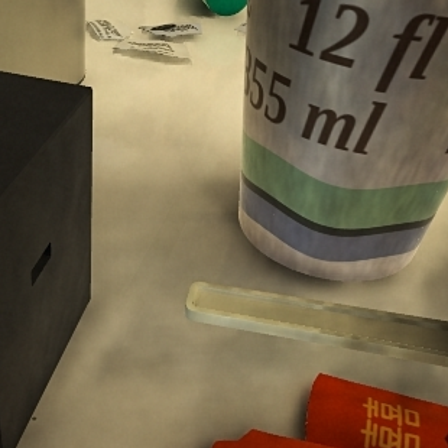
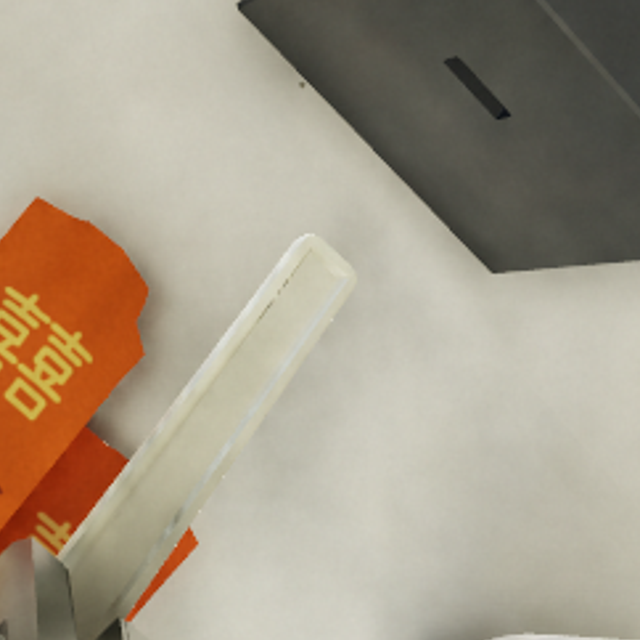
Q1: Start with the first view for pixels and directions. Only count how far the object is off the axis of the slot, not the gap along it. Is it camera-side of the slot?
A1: Yes.

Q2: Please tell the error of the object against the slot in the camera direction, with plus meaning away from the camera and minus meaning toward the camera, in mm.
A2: -1.2 mm

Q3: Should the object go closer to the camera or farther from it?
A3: Farther

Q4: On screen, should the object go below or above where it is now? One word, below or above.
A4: above

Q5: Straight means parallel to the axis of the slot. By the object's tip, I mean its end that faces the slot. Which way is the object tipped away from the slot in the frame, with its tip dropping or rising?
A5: dropping

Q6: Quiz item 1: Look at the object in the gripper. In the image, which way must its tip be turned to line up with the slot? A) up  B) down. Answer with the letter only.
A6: A

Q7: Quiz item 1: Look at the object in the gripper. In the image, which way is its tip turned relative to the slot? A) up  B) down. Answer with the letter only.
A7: B
